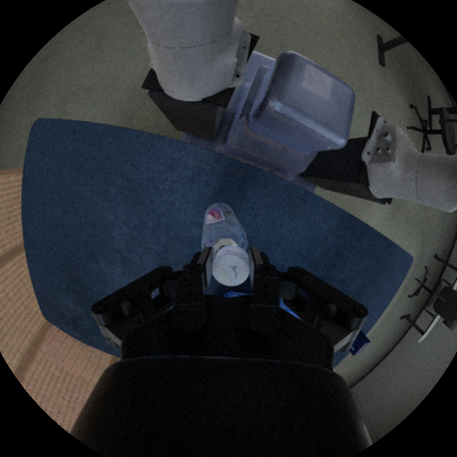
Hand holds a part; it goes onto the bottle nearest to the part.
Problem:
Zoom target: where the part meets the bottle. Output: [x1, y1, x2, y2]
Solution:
[180, 210, 280, 310]
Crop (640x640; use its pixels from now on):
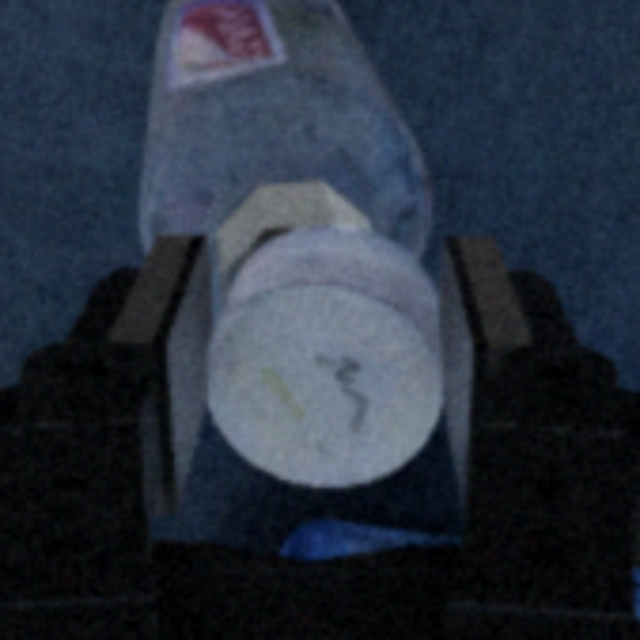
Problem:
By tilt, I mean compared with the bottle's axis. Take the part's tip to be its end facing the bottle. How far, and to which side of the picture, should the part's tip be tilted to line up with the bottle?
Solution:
12° to the left
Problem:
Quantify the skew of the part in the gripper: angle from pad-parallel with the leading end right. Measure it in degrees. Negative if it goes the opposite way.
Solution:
5
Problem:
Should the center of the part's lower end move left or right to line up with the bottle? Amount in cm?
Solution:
0.4 cm left
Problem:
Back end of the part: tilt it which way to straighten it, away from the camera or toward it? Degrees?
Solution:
Away from the camera, 3°
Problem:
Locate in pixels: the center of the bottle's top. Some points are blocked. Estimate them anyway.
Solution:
(302, 301)
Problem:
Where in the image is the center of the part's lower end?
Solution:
(335, 320)
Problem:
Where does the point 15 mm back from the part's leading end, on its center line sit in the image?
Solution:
(326, 369)
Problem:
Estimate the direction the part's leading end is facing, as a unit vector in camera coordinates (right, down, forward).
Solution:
[0.11, -0.29, 0.95]
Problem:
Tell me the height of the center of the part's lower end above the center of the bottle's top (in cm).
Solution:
0.6
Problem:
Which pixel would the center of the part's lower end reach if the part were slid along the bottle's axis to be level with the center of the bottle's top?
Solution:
(331, 304)
